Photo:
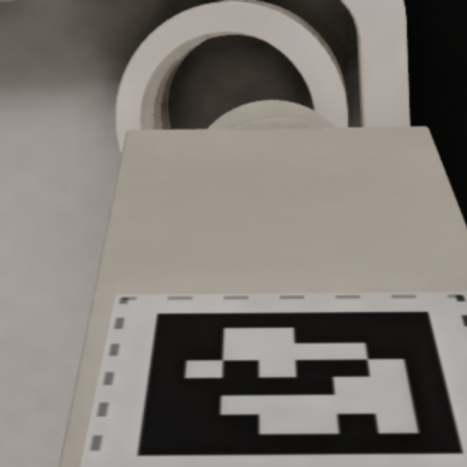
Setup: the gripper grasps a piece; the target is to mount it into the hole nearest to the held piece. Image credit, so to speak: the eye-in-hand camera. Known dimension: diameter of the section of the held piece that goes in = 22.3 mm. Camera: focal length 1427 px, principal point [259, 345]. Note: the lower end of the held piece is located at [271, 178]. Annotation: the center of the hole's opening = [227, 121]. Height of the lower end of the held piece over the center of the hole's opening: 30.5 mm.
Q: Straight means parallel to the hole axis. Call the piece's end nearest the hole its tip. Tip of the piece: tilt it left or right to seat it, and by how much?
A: Right by 4°
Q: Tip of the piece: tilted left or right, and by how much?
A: Left by 4°
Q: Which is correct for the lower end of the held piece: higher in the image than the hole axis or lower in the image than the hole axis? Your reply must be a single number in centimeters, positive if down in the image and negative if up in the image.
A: 0.4
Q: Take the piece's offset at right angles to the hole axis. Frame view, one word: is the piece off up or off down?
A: down
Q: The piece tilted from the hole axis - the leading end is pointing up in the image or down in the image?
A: up
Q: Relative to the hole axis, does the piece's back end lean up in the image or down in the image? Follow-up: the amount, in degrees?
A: 13° down
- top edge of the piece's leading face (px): [272, 96]
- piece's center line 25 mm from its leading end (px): [277, 263]
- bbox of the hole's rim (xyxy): [141, 32, 315, 207]
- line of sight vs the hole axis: 7°
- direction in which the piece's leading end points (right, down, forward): [-0.02, -0.46, 0.89]
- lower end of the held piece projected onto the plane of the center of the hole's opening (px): [281, 149]
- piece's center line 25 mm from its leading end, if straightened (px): [260, 210]
